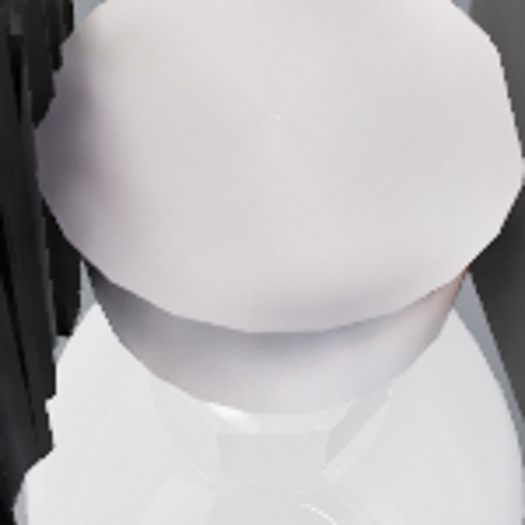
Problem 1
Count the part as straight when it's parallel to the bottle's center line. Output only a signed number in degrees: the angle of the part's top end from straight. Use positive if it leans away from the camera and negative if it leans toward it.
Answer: 4
